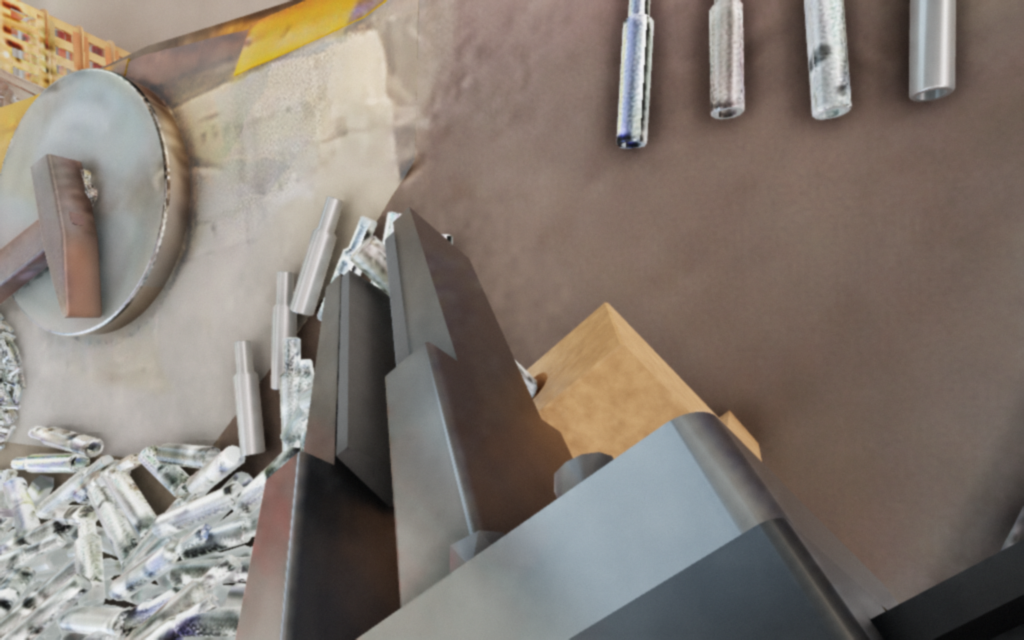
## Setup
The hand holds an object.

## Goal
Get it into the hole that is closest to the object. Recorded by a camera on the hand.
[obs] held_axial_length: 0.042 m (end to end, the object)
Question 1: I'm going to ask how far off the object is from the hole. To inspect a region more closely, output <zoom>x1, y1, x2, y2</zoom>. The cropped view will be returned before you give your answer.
<zoom>470, 350, 570, 450</zoom>
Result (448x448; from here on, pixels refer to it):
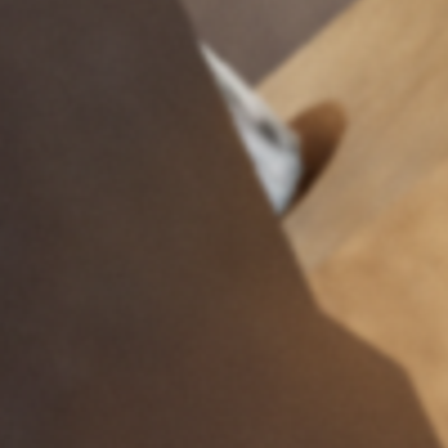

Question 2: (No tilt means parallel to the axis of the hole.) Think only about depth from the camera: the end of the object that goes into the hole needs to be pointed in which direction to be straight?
Toward the camera

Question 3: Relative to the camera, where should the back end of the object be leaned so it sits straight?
Away from the camera

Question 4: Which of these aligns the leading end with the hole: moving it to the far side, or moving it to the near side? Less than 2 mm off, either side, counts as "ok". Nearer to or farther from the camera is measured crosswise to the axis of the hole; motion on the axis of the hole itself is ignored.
Far side

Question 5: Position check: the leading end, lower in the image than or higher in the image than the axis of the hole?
Lower
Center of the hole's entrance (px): (269, 181)
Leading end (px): (232, 213)
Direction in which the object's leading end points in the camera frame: [0.67, 0.67, 0.31]
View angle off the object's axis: 65.6°
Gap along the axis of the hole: 1 mm
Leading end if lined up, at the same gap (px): (251, 165)
